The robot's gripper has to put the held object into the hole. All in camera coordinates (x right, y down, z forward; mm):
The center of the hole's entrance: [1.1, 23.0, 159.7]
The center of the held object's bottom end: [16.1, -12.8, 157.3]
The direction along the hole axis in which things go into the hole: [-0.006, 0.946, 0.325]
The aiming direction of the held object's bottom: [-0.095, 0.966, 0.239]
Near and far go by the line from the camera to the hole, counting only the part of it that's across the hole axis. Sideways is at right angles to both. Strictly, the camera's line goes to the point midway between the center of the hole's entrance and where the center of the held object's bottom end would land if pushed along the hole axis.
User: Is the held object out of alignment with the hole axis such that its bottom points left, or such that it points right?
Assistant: Left
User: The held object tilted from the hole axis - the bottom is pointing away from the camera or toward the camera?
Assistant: Toward
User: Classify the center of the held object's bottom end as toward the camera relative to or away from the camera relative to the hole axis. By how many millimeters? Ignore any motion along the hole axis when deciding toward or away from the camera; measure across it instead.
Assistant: Away, 10.3 mm
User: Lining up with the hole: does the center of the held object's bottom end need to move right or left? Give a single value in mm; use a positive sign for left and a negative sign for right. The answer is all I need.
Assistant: 14.2
